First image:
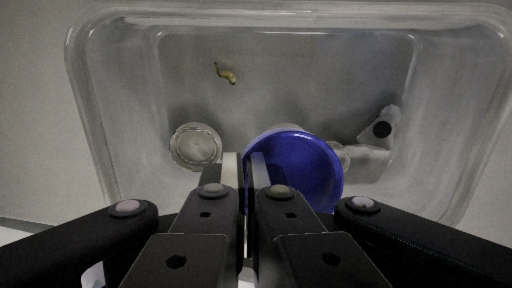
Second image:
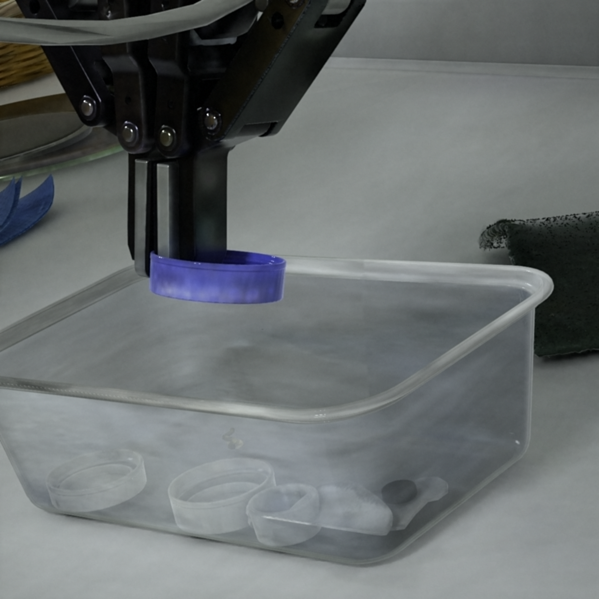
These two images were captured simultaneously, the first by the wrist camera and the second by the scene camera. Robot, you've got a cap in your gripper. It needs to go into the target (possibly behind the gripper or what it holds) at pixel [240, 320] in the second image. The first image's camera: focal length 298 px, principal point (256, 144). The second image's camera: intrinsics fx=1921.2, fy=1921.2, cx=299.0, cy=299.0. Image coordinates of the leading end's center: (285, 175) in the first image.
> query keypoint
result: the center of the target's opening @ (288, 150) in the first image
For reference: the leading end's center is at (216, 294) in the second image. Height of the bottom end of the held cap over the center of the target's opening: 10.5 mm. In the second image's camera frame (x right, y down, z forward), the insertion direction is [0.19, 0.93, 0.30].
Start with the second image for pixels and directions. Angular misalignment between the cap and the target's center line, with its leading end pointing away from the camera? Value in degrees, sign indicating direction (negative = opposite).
-9
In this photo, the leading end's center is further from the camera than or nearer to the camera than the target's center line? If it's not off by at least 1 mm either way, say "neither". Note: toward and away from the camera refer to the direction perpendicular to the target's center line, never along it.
nearer
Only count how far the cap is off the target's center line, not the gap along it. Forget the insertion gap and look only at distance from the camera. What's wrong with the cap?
Too close to the camera.
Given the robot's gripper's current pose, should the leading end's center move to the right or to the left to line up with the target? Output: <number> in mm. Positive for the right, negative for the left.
5.5
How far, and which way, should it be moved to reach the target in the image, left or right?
5.5 mm right
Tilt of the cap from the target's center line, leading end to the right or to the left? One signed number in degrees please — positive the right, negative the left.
-15
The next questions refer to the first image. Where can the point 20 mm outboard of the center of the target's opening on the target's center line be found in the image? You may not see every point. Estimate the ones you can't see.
(292, 177)
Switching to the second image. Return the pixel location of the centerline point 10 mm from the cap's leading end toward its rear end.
(218, 261)
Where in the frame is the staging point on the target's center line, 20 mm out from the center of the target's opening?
(227, 257)
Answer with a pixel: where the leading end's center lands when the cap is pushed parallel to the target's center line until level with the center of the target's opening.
(223, 327)
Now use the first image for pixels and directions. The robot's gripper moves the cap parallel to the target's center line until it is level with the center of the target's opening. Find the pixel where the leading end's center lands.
(283, 162)
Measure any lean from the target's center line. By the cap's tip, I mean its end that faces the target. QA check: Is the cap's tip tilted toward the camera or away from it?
The tip is tilted 16° away from the camera.
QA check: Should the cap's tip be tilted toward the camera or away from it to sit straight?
The tip should be tilted 16° toward the camera.
